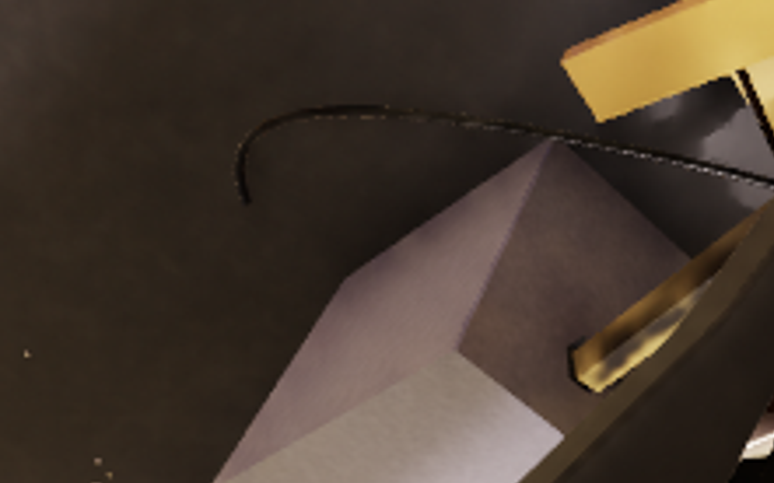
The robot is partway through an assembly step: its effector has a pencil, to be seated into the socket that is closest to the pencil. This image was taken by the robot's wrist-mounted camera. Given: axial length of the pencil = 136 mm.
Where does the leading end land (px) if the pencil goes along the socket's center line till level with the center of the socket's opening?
(584, 370)

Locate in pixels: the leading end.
(592, 366)

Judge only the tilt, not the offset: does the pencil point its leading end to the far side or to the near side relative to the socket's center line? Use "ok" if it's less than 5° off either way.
ok

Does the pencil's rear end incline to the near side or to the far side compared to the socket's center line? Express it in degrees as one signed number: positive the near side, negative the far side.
3

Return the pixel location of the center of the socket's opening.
(586, 364)

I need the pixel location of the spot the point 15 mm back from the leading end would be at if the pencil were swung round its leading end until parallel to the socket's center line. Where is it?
(670, 327)

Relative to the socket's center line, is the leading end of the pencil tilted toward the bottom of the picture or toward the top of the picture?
Down

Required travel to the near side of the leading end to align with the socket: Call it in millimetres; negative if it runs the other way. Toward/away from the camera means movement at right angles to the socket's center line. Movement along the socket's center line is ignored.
-0.8

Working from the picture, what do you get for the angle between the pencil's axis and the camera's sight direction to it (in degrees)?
45

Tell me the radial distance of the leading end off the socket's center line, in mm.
1.0
